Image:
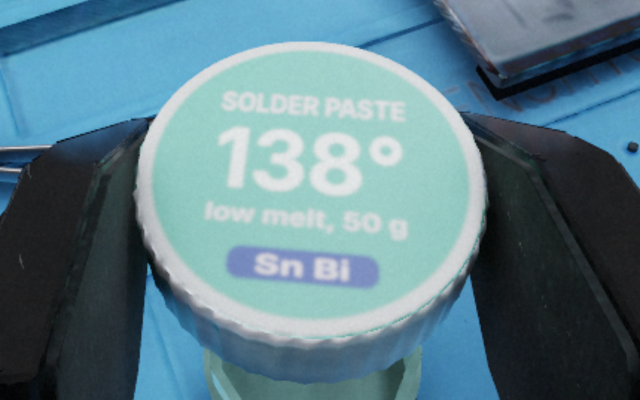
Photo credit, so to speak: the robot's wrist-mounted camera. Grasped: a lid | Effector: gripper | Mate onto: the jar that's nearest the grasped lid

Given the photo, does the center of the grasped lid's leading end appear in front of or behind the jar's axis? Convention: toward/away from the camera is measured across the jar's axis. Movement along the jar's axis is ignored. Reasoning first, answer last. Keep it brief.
Leading end at (305, 224), jar at (313, 333)
Gap along the axis ≈ 32.5 mm
Pushed straight on, it lands at (299, 321)
Its miss has a component of 10.4 px away from the viewer
Scale that way ≈ 6.44 px/mm
Offset = 10.4 / 6.44 = 1.6 mm
Answer: behind

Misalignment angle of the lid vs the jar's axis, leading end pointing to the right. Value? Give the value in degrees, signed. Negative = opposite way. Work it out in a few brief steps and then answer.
Leading end at (305, 224)
10 mm back along its center line: (307, 180)
If it were straight, that would be at (307, 183)
The difference has a component of 0.3 px to the left
At about 9.24 px/mm, that's 0.3 / 9.24 = 0.0 mm
Its rear end leans asin(0.0 / 10) = 0° that way
Answer: 0

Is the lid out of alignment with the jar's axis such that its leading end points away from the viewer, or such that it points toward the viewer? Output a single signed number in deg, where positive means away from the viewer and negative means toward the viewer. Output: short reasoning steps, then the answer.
If it were straight, the lid would be seen about 27° from end-on
It's seen about 29° from end-on
Its rear end leans 29 - 27 = 2° away from the viewer, so its leading end points toward the viewer
Answer: -2

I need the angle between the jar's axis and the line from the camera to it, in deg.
19°

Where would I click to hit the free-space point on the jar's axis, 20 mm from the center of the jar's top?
(318, 280)

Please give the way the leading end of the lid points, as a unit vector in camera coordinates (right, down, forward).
[0.04, 0.61, 0.79]

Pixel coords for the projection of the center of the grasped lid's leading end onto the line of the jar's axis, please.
(323, 239)

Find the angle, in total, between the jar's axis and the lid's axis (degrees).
2°
